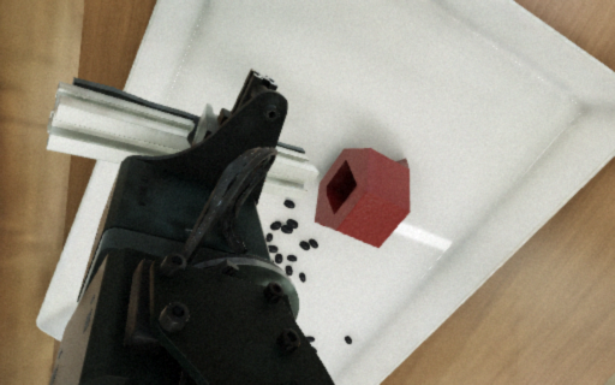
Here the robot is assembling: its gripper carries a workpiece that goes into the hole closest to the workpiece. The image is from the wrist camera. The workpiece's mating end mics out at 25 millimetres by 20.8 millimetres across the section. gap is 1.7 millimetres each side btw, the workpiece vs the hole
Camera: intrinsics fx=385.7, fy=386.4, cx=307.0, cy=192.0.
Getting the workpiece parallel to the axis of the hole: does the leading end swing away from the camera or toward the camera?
toward
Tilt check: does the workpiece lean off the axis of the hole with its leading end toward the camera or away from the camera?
away
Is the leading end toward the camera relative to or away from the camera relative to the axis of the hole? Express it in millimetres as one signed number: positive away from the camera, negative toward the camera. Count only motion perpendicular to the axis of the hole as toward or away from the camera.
2
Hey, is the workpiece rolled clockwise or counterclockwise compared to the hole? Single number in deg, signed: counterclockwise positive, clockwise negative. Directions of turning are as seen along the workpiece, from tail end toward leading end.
2
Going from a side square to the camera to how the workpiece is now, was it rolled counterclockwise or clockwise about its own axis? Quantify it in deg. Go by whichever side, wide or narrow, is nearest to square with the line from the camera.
26° clockwise
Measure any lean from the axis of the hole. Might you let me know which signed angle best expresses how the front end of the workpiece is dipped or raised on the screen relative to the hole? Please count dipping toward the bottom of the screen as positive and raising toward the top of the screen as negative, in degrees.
-9°
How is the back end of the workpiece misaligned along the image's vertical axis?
Tilted down
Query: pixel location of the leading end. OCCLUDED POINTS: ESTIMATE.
(302, 173)
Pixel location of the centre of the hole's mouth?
(340, 186)
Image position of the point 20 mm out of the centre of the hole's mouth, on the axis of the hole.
(312, 173)
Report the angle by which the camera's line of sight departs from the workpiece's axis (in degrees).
52
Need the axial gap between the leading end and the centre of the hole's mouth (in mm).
25
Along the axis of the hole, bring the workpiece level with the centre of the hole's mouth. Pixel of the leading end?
(336, 189)
